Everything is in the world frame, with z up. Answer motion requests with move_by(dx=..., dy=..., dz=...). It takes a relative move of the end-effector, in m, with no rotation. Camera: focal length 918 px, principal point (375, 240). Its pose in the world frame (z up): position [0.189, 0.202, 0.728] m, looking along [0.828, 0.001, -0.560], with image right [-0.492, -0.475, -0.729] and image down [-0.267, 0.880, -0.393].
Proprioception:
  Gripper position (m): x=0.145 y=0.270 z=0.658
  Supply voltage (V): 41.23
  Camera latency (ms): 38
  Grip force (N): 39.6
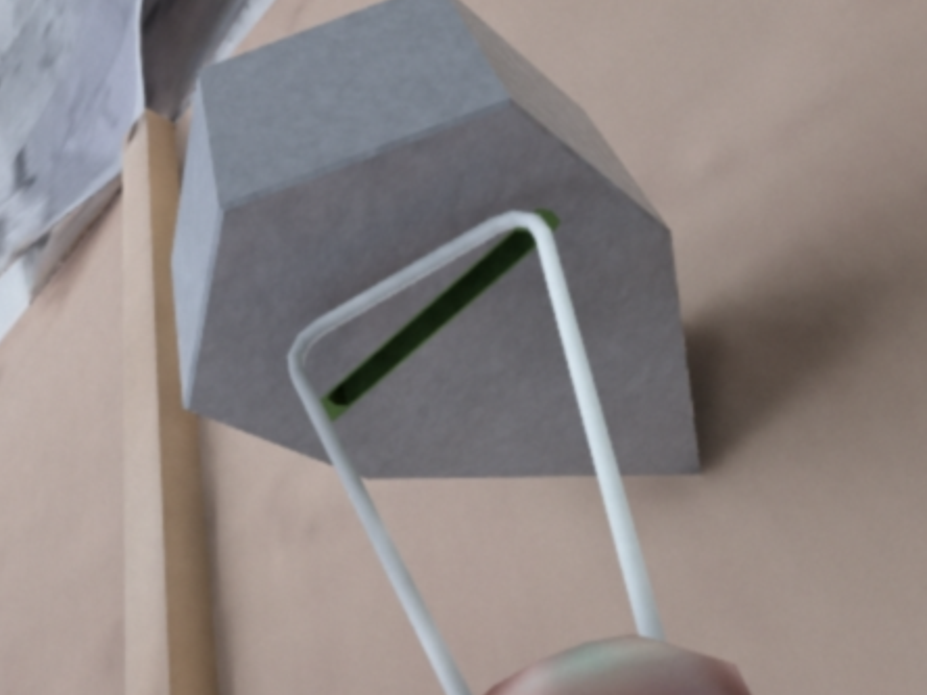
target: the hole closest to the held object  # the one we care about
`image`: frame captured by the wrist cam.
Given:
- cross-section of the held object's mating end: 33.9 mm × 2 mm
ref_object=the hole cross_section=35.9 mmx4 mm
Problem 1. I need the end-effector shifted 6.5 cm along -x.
move_by(dx=-0.065, dy=0.000, dz=0.000)
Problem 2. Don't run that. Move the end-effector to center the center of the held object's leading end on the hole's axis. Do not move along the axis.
move_by(dx=0.003, dy=0.006, dz=-0.011)
